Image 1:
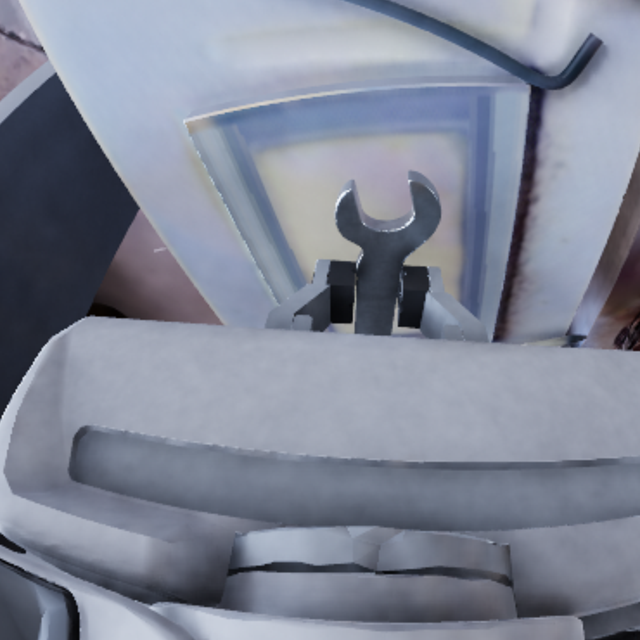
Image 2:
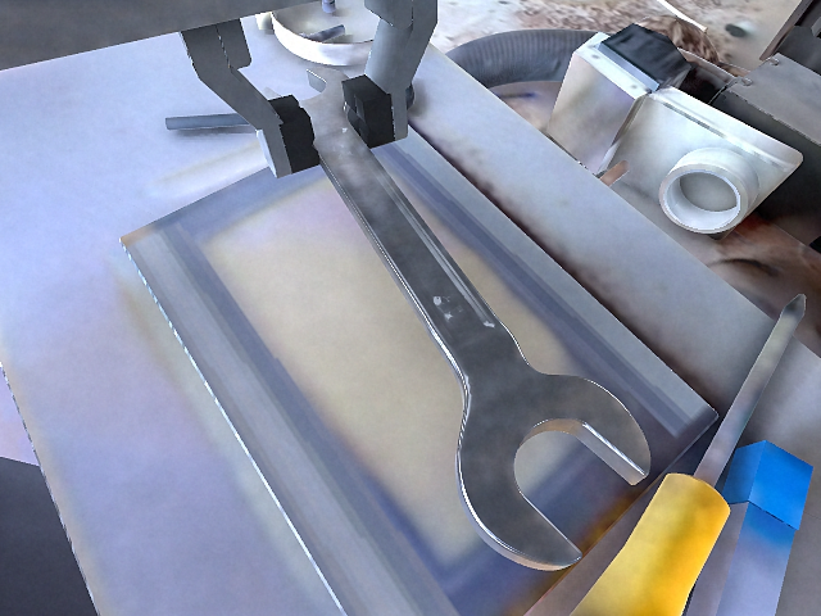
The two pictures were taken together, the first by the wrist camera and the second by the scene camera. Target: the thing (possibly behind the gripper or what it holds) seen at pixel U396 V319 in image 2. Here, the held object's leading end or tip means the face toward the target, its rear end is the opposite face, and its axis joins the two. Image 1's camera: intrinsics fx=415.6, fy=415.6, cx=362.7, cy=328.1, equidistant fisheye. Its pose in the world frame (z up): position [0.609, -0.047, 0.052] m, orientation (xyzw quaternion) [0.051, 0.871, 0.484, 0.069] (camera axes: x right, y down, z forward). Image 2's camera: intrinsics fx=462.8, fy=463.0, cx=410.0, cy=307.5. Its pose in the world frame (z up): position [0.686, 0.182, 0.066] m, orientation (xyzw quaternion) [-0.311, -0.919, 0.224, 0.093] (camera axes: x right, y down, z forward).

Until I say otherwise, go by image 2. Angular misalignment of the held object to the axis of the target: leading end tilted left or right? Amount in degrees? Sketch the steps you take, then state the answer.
Leading end at (390,237)
10 mm back along its center line: (388,211)
If it were straight, that would be at (390,215)
The difference has a component of 1.9 px left
At about 3.72 px/mm, that's 1.9 / 3.72 = 0.5 mm
Its rear end leans asin(0.5 / 10) = 3° that way, so its leading end points right
Answer: 3 degrees right
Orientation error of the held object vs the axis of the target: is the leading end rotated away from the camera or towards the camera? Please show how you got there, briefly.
Leading end at (390,237)
10 mm back along its center line: (388,211)
If it were straight, that would be at (390,215)
The difference has a component of 4.0 px away from the camera
At about 2.92 px/mm, that's 4.0 / 2.92 = 1.4 mm
Its rear end leans asin(1.4 / 10) = 8° that way, so its leading end points towards the camera
Answer: towards
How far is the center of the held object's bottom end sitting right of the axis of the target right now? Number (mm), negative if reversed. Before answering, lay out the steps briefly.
Leading end at (390,237), target at (396,319)
Gap along the axis ≈ 51.2 mm
Pushed straight on, it lands at (391,317)
Its miss has a component of 5.3 px left
Scale that way ≈ 2.6 px/mm
Offset = 5.3 / 2.6 = 2.0 mm
Answer: -2.0
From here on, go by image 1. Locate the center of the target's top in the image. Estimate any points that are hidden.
(378,261)
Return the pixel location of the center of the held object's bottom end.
(369,343)
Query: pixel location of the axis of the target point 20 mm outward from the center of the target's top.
(376,291)
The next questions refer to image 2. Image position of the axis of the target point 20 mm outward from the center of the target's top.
(397,293)
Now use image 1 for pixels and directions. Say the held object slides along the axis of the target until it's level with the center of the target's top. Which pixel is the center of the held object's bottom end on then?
(375,259)
